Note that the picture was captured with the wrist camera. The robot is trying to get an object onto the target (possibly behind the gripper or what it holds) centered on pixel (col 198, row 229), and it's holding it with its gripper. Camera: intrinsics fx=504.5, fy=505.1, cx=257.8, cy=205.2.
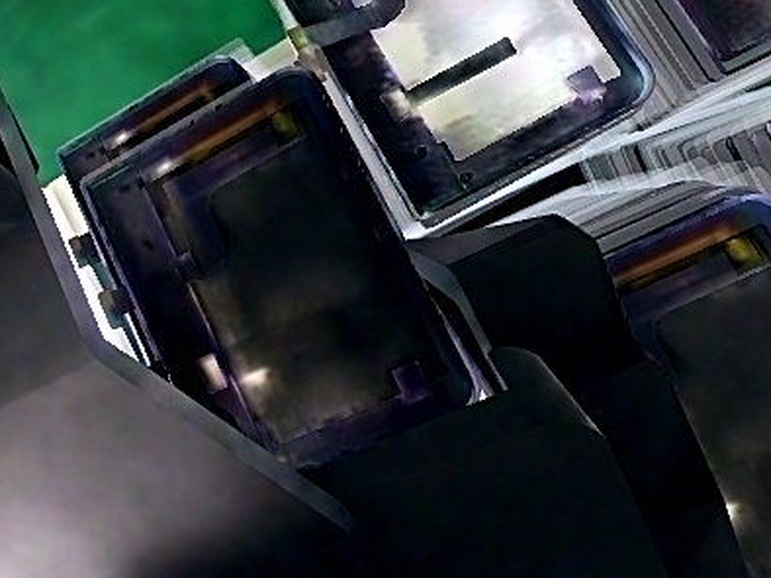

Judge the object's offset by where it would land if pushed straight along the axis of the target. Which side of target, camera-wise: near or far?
Near.

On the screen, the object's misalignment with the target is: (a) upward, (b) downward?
(b) downward
